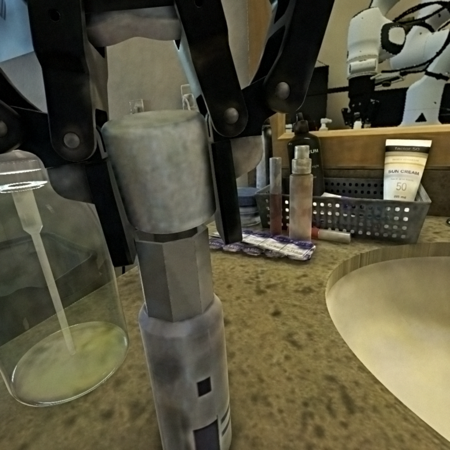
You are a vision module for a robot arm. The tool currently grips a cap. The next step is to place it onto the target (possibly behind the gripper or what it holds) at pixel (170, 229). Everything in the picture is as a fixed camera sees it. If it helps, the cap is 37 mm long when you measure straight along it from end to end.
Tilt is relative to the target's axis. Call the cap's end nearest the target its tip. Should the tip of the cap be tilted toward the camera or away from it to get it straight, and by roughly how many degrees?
Toward the camera, 12.3°
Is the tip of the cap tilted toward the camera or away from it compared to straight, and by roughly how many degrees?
Away from the camera, 12.3°
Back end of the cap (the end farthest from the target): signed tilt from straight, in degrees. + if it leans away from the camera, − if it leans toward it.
-12.3°
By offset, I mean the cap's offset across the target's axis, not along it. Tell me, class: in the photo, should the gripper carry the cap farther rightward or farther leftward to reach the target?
It should carry it farther leftward.
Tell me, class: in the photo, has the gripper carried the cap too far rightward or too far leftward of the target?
It has carried it too far rightward.
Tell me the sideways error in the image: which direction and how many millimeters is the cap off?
Right, 2 mm
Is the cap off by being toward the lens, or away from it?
Away from the lens, 3 mm.
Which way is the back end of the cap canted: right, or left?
It's canted left.
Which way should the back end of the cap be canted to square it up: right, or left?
It should be canted right.
